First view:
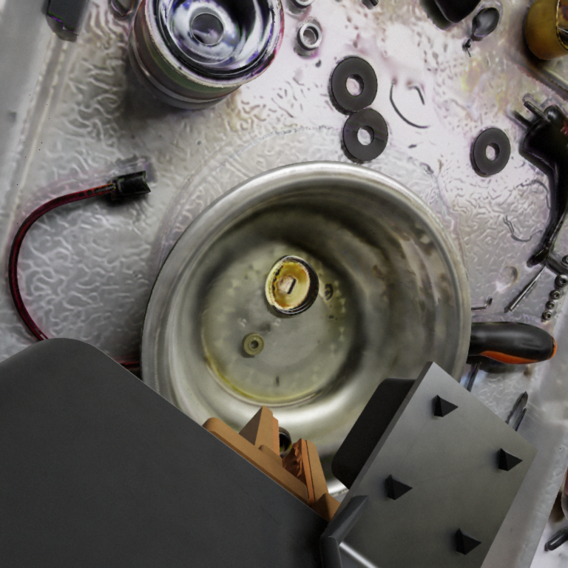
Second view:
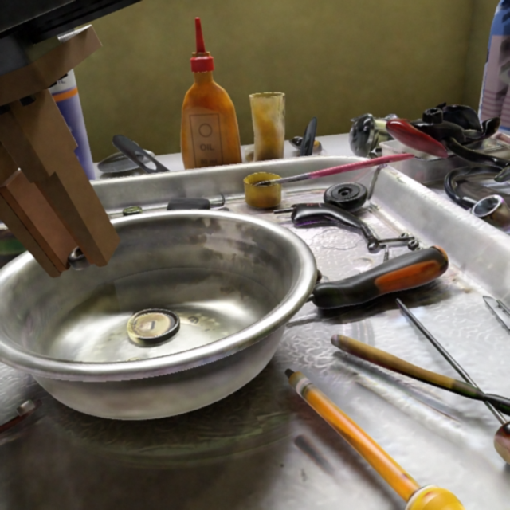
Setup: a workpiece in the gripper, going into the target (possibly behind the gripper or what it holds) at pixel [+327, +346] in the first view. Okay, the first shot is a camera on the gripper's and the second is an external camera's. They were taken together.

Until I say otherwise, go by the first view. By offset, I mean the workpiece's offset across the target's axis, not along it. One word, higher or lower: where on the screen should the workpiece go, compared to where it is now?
higher
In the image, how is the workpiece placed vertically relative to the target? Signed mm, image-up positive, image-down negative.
-23.6 mm
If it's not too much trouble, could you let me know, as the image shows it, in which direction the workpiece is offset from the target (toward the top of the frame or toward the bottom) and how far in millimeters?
Toward the bottom of the frame, 23.6 mm
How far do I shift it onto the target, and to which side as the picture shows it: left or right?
29.1 mm to the right
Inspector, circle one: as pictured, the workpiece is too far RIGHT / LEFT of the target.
Left
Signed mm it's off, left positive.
29.1 mm
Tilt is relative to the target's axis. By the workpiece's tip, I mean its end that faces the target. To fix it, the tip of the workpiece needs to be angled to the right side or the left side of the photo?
It needs to be angled to the left side.
